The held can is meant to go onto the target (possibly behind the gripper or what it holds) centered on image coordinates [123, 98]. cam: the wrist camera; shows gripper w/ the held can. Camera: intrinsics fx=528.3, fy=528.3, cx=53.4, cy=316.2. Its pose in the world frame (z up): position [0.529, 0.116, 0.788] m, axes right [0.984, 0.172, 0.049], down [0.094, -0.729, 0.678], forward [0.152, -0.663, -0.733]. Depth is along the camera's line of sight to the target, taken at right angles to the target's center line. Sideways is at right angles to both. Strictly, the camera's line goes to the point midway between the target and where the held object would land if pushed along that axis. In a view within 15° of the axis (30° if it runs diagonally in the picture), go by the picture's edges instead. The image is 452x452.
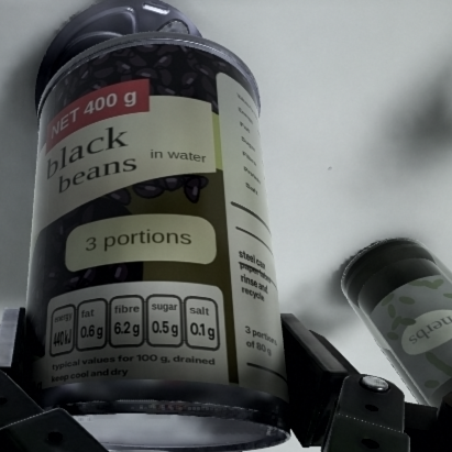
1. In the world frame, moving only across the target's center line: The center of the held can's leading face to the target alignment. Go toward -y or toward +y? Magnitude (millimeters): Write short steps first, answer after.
Move to the right ≈ -3.7 mm, along [0.80, 0.60, 0.00]
Move away from the viewer ≈ -1.5 mm, along [0.60, -0.80, 0.00]
y: -3.7 × 0.6 + -1.5 × -0.8 = -1.0 mm
Answer: -y, 1.0 mm
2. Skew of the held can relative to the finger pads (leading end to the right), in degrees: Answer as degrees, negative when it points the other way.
2
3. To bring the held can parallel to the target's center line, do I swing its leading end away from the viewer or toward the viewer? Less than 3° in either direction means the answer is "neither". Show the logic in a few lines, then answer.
Leading end at (144, 122)
50 mm back along its center line: (146, 250)
If it were straight, that would be at (176, 196)
The difference has a component of 48.9 px away from the viewer
At about 2.76 px/mm, that's 48.9 / 2.76 = 17.7 mm
Its rear end leans asin(17.7 / 50) = 21° that way, so its leading end points toward the viewer
Answer: away
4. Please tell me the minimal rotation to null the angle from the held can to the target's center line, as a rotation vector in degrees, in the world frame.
[-27, 1, 0]
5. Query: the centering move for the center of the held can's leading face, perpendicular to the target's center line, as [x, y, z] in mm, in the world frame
[-3.8, -1.0, 0.0]
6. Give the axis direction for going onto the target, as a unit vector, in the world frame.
[0.00, 0.00, -1.00]
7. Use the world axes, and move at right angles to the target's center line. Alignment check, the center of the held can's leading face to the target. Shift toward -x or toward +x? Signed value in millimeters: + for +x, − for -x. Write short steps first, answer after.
Move to the right ≈ -3.7 mm, along [0.80, 0.60, 0.00]
Move away from the viewer ≈ -1.5 mm, along [0.60, -0.80, 0.00]
x: -3.7 × 0.8 + -1.5 × 0.6 = -3.9 mm
Answer: -3.9
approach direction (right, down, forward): [-0.05, -0.68, 0.73]
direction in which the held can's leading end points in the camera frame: [0.05, -0.93, 0.35]
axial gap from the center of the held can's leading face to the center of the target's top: 23.6 mm
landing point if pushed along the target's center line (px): (134, 97)
